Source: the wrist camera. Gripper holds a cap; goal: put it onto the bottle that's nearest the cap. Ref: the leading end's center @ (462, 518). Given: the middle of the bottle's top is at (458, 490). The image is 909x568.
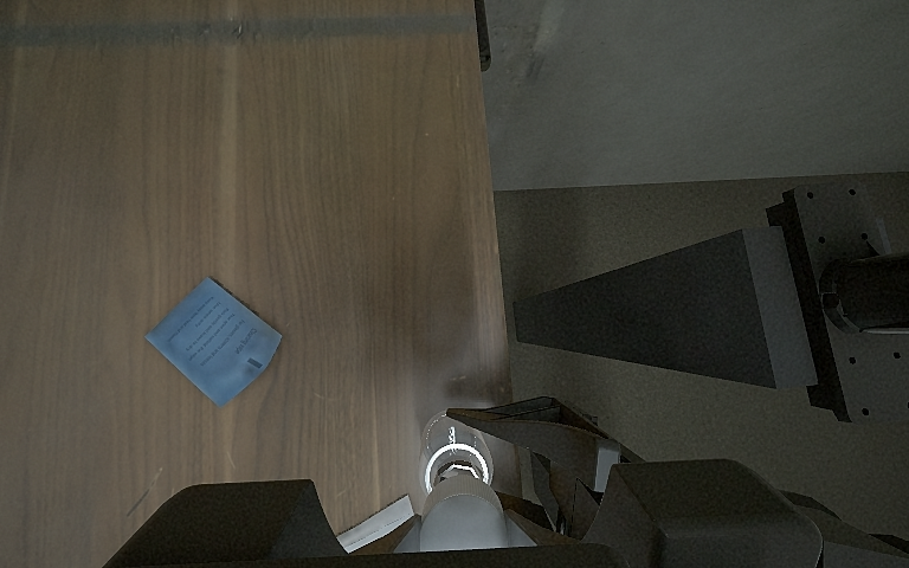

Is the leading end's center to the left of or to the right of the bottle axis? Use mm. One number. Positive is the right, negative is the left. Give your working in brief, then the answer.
Leading end at (462, 518), bottle at (458, 490)
Gap along the axis ≈ 25.4 mm
Pushed straight on, it lands at (458, 489)
Its miss has a component of 0.2 px to the right
Scale that way ≈ 1.89 px/mm
Offset = 0.2 / 1.89 = 0.1 mm
=> 0.1

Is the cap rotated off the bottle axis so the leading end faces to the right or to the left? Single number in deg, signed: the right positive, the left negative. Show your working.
Leading end at (462, 518)
10 mm back along its center line: (463, 532)
If it were straight, that would be at (464, 533)
The difference has a component of 1.2 px to the left
At about 2.39 px/mm, that's 1.2 / 2.39 = 0.5 mm
Its back end leans asin(0.5 / 10) = 3° that way, so its leading end points to the right
=> 3

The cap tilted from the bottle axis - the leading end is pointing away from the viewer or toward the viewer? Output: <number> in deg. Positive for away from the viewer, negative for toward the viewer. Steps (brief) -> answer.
Leading end at (462, 518)
10 mm back along its center line: (463, 532)
If it were straight, that would be at (464, 533)
The difference has a component of 0.7 px toward the viewer
At about 2.59 px/mm, that's 0.7 / 2.59 = 0.3 mm
Its back end leans asin(0.3 / 10) = 2° that way, so its leading end points away from the viewer
=> 2
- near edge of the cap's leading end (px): (456, 474)
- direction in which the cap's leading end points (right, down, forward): [0.00, 0.15, 0.99]
